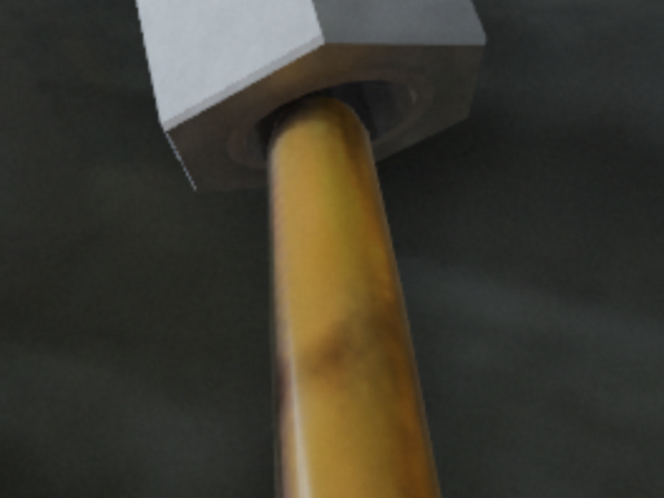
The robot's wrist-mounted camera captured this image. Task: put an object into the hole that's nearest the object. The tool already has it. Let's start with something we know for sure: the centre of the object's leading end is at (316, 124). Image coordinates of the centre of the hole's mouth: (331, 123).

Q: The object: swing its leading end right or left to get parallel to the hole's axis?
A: left
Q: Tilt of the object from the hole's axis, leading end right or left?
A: right
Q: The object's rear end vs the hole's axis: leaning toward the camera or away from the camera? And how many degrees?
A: toward, 19 deg
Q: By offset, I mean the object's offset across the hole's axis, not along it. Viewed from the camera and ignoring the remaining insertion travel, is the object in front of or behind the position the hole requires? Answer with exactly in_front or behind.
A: in_front
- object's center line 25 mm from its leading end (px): (354, 467)
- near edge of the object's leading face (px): (309, 93)
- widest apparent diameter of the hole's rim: 177 px
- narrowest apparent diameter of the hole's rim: 67 px
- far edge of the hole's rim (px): (340, 153)
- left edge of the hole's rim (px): (245, 149)
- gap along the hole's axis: 1.3 mm
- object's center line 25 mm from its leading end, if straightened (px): (420, 482)
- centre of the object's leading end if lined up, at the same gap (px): (336, 138)
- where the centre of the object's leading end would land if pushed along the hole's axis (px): (312, 109)
